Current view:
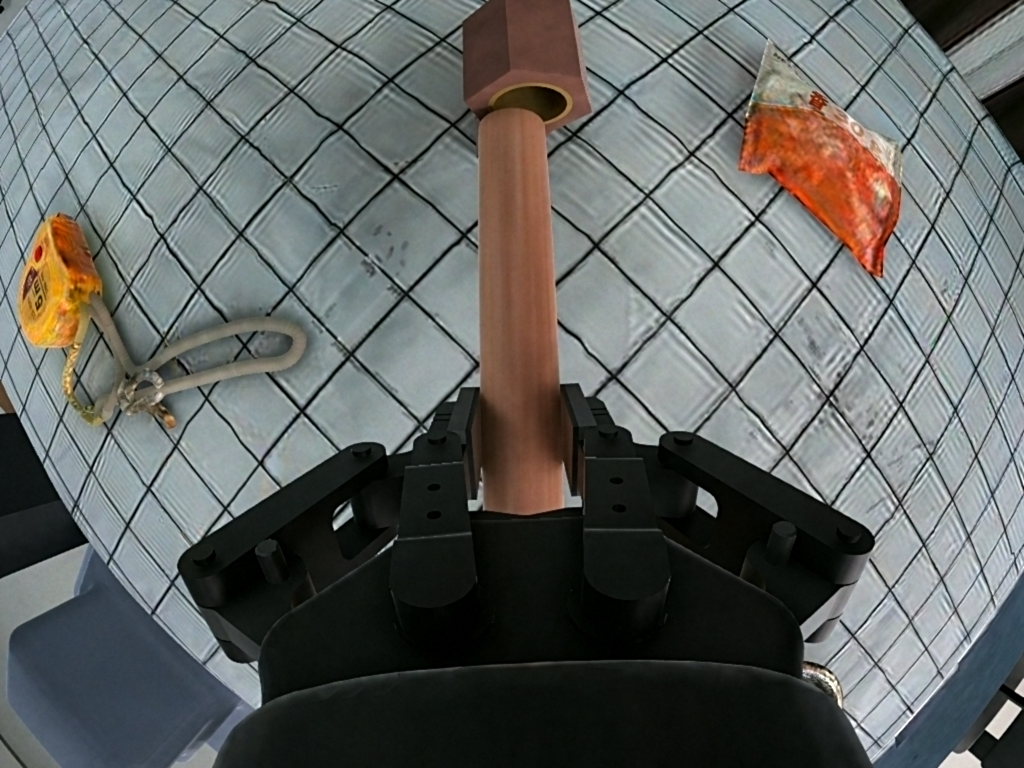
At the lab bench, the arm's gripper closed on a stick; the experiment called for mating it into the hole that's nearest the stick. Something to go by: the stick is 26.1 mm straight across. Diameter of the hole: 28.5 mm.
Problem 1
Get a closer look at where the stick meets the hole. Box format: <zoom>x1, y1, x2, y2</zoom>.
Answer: <zoom>390, 60, 680, 350</zoom>
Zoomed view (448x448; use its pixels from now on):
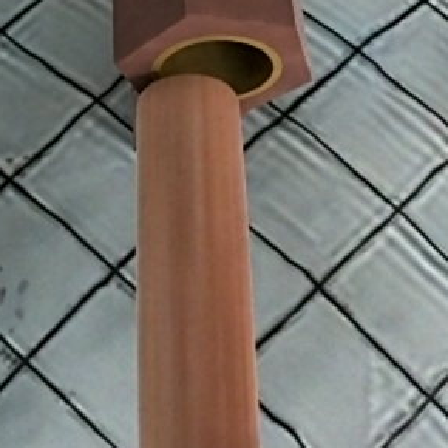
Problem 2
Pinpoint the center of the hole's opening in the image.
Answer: [216, 71]
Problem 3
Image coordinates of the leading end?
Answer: [187, 102]
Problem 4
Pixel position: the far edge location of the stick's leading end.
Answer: [190, 131]
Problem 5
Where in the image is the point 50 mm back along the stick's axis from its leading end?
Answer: [193, 272]
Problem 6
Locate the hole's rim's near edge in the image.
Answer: [215, 40]
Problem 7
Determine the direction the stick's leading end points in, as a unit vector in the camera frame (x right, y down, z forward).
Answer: [-0.03, -0.99, 0.12]
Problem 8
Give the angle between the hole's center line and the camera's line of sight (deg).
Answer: 57 degrees
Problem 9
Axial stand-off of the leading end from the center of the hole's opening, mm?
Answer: 5.0 mm
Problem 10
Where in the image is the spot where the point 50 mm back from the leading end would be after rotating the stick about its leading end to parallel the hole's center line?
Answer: [199, 282]
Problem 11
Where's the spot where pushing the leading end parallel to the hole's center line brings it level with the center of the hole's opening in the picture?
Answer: [186, 87]
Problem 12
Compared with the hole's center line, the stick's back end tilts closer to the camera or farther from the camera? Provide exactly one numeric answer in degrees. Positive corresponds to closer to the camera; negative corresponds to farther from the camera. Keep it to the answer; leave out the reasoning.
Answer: 8
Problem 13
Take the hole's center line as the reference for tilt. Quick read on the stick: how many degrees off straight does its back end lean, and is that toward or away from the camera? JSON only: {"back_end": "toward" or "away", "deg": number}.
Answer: {"back_end": "toward", "deg": 8}
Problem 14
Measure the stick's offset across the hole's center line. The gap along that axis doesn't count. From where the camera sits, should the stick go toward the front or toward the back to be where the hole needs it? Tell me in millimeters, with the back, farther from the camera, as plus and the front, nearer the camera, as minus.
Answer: -7.1 mm
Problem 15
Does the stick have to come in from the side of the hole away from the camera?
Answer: Yes
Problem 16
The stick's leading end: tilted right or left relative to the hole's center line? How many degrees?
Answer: Right, 1 degree
